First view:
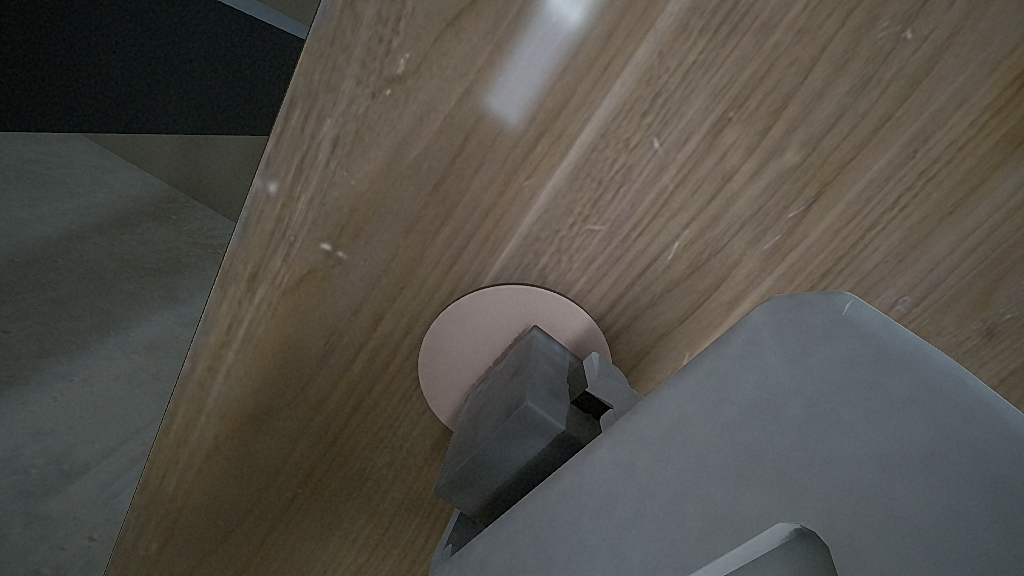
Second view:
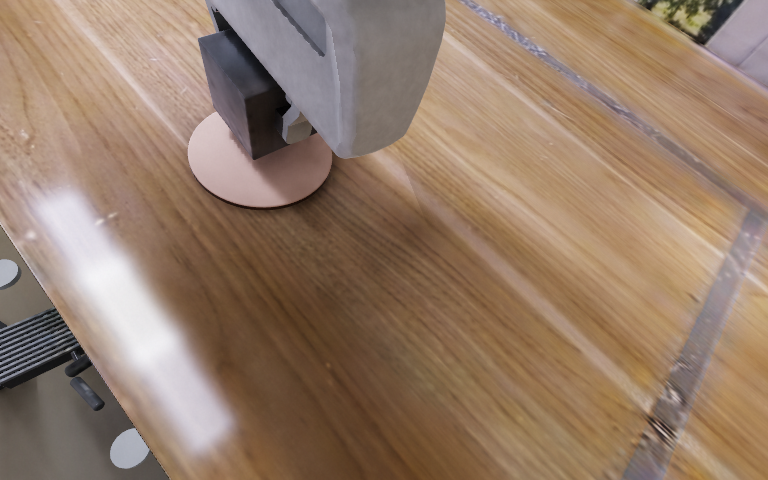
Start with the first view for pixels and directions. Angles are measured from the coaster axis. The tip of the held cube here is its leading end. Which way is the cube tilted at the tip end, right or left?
Right
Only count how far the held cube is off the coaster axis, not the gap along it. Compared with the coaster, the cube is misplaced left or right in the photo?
Right
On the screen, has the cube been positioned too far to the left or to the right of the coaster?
It has been positioned too far to the right.
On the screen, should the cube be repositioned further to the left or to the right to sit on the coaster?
It should be repositioned further to the left.
